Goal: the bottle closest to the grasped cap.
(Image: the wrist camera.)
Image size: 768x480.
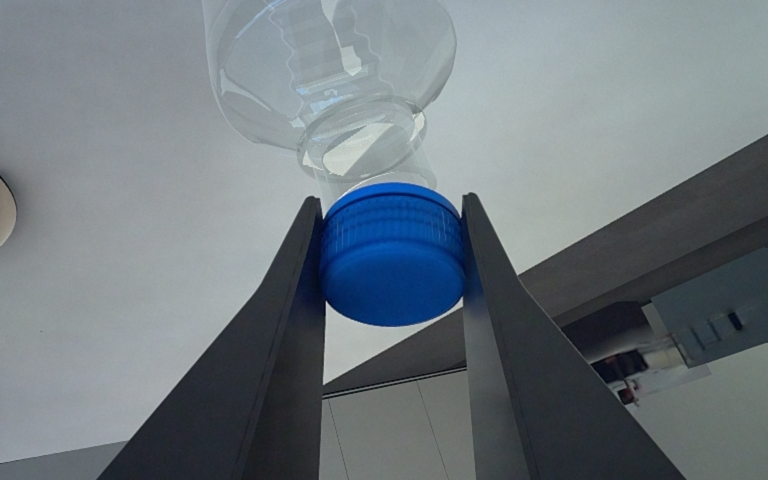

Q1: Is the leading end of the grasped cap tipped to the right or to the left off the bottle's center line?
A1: Right
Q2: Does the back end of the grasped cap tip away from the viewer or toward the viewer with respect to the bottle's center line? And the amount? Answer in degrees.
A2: 17.9° toward
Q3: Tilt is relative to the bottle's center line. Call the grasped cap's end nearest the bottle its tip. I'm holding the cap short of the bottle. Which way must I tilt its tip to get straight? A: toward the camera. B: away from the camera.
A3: A
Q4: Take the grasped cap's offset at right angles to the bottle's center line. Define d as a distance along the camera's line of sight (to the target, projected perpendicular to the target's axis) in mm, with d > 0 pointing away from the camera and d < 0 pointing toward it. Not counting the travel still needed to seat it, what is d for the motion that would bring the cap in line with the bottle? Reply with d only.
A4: -1.8
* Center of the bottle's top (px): (382, 201)
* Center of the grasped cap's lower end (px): (391, 232)
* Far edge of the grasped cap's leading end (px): (401, 272)
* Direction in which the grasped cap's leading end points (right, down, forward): [-0.02, -0.77, 0.64]
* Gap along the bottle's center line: 7.3 mm
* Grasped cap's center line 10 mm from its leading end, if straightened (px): (405, 271)
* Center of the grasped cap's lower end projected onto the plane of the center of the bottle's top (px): (382, 205)
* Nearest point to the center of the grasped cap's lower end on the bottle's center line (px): (392, 228)
